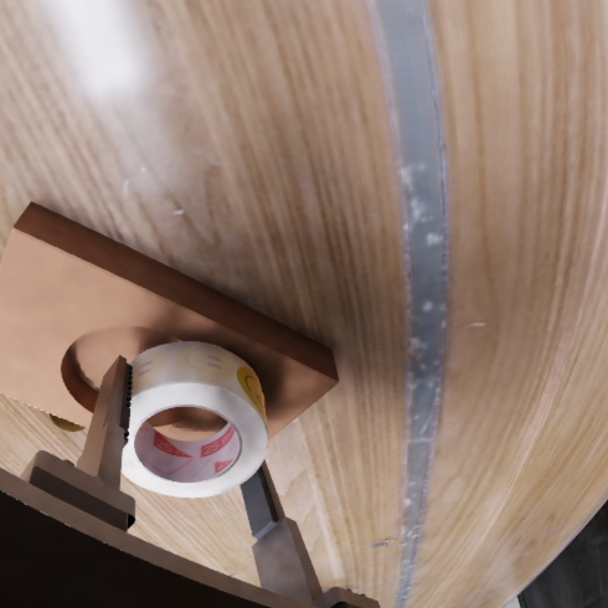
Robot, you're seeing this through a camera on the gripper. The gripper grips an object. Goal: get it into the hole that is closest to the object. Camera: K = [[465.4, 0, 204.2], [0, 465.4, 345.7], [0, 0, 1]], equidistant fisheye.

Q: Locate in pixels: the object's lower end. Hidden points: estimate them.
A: (190, 401)
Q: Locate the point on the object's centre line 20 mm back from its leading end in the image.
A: (188, 431)
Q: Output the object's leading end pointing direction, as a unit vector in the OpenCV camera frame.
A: [0.01, -0.53, 0.85]
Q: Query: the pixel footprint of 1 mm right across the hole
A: 2.2
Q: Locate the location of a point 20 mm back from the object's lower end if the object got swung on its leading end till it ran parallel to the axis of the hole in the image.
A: (187, 438)
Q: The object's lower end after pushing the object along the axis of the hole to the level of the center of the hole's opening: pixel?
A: (191, 388)
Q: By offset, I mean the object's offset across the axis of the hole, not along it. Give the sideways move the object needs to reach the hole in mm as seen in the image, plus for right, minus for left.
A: -25.8 mm
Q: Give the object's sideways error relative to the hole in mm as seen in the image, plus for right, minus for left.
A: +25.8 mm
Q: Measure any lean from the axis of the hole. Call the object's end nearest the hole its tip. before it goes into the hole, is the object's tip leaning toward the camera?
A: no
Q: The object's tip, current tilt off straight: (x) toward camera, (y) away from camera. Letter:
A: y
